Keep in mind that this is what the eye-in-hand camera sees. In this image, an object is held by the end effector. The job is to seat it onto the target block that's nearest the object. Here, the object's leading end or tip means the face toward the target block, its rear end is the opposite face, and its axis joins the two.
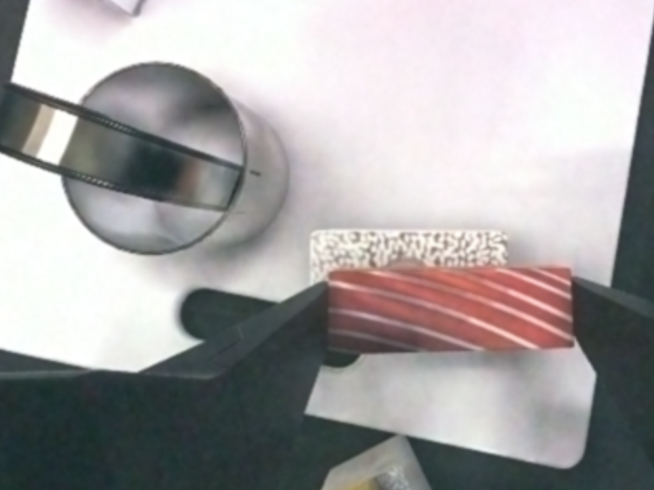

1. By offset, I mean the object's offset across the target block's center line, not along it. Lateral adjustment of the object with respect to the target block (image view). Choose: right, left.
Left
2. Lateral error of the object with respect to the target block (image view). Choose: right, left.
Right
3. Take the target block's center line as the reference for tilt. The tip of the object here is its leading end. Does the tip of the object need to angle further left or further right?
Further right
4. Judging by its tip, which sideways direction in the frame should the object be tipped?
Right
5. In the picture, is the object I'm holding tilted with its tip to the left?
Yes
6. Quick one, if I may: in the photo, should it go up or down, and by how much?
Up, 6 mm
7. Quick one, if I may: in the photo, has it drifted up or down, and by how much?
Down, 6 mm
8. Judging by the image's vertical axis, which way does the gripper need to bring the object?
Up
